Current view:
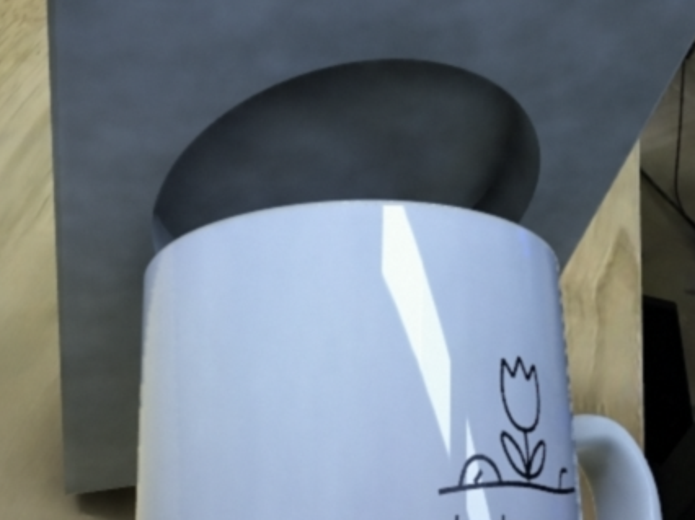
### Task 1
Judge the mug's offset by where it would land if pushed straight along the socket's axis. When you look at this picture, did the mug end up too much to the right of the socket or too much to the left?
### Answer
left
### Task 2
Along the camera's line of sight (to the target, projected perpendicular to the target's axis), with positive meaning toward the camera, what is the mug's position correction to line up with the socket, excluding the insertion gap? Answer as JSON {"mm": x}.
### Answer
{"mm": 3}
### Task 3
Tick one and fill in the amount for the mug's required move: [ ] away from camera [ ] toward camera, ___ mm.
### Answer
Toward camera, 3 mm
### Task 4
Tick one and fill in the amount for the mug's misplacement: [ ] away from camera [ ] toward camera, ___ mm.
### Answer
Away from camera, 3 mm
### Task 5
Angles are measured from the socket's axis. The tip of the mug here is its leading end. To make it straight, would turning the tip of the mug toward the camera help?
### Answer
No
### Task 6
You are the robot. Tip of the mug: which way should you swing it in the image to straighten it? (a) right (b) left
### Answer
b
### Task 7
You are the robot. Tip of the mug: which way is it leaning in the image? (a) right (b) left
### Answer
a
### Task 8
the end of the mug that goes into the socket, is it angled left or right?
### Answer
right
